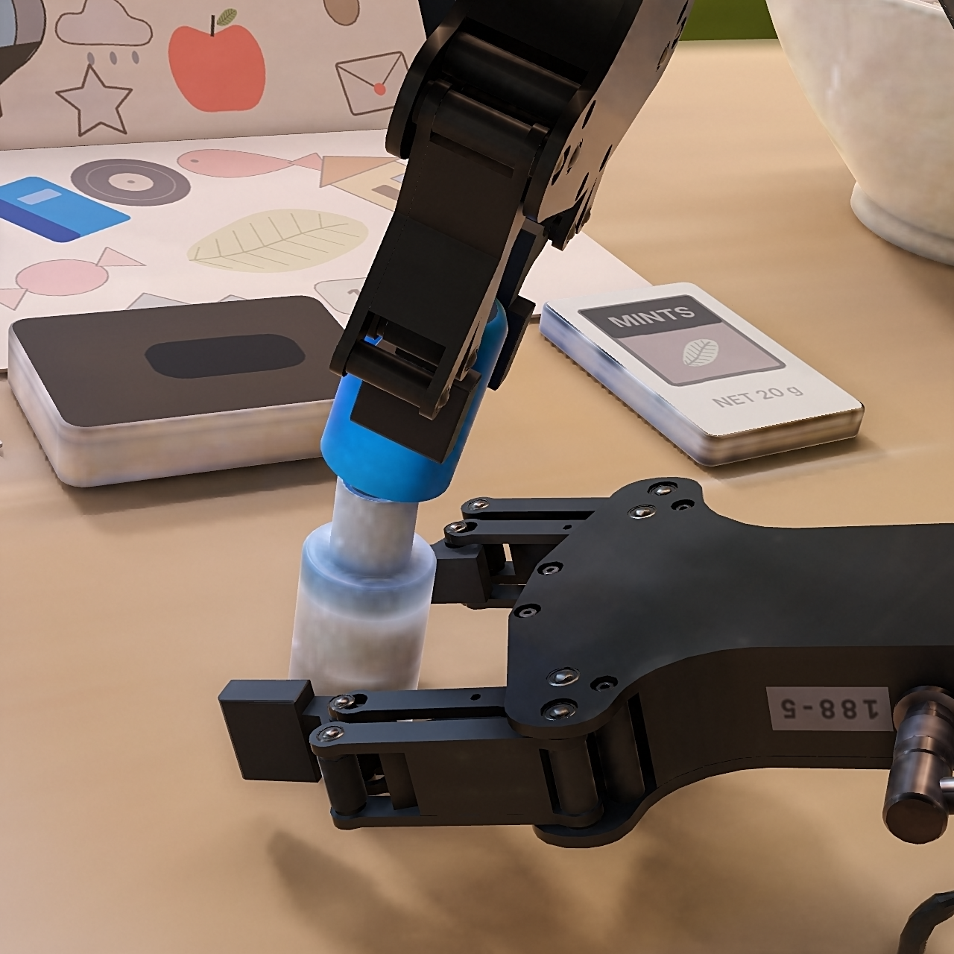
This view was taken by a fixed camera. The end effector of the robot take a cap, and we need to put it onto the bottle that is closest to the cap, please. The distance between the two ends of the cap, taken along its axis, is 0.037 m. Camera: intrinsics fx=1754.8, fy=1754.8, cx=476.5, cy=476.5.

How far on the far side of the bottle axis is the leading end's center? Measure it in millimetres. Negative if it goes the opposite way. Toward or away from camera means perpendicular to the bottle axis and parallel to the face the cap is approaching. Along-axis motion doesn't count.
+3.5
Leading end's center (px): (386, 459)
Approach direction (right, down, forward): [-0.14, 0.85, 0.51]
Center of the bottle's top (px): (379, 481)
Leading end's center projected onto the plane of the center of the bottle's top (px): (384, 472)
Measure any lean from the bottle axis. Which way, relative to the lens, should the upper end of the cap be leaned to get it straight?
Away from the lens
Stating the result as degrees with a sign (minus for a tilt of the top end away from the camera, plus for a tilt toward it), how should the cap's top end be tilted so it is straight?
-3.1°
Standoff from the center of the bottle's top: 2.9 mm
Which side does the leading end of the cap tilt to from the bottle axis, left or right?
Left
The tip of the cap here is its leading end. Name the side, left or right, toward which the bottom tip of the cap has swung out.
left
